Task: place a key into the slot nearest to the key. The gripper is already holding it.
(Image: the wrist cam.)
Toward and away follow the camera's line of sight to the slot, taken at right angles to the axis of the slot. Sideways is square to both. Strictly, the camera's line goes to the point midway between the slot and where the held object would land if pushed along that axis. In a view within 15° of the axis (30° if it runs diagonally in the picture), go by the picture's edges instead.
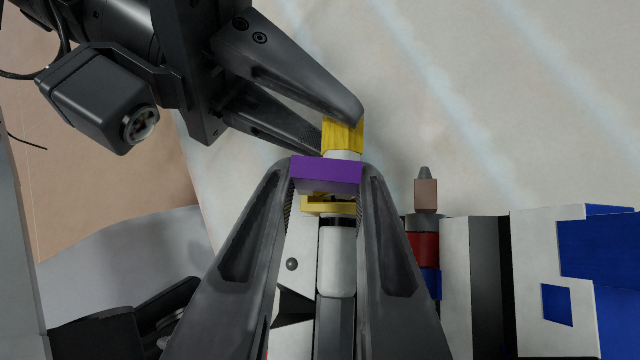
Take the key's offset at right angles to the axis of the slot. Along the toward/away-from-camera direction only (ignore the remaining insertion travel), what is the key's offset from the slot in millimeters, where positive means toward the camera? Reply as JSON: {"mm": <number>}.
{"mm": -1.9}
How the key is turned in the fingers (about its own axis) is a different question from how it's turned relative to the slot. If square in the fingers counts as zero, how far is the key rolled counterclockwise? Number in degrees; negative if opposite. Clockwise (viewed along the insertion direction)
-1
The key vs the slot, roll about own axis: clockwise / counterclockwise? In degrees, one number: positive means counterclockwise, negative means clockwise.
-2
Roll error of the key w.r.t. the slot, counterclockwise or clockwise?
clockwise
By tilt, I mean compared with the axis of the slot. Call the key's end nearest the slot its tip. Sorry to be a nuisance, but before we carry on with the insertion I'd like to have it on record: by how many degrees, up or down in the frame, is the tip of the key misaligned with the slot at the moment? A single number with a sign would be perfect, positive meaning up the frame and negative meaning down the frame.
-10°
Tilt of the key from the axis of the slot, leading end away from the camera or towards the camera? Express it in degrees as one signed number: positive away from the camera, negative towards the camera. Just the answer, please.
14
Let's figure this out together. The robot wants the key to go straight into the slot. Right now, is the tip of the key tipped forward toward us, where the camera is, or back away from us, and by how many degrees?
Back away from us, 14 degrees.
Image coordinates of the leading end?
(324, 194)
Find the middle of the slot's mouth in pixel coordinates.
(332, 196)
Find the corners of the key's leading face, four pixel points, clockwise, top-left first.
(300, 189), (349, 194), (348, 199), (299, 194)
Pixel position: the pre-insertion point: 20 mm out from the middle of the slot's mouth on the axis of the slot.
(319, 189)
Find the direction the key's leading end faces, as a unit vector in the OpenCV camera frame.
[0.00, 0.24, 0.97]
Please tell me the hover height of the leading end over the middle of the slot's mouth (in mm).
6.0 mm
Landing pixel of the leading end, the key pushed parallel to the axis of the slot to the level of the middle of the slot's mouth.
(328, 196)
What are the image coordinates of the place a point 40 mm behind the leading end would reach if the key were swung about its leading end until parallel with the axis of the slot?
(290, 176)
